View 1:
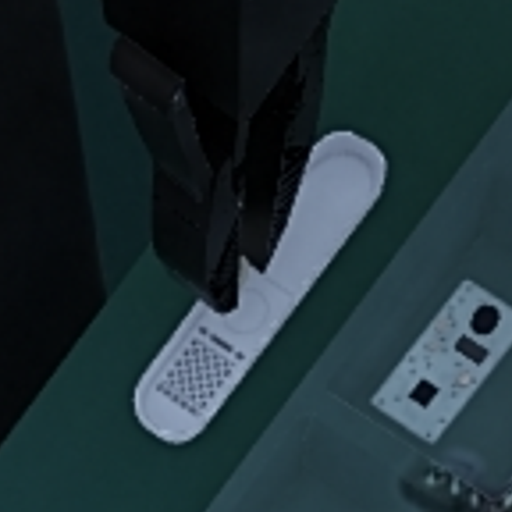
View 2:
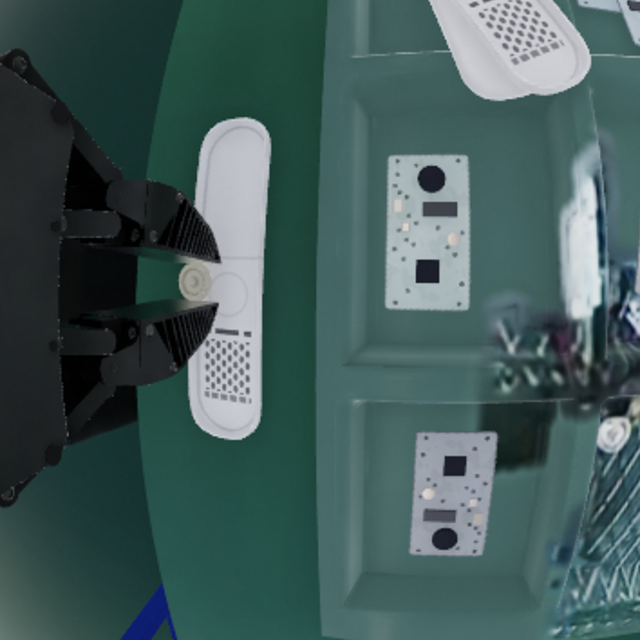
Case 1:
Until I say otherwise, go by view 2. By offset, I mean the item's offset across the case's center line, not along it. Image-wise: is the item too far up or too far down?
Too far down

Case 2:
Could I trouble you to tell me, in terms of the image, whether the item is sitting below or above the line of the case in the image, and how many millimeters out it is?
Below, 3 mm

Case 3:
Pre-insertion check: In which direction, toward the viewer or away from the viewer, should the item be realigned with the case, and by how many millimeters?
Toward the viewer, 14 mm

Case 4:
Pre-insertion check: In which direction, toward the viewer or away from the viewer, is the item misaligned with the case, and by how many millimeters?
Away from the viewer, 14 mm

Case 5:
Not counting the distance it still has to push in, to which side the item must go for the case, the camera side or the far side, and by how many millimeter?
To the camera side, 14 mm.
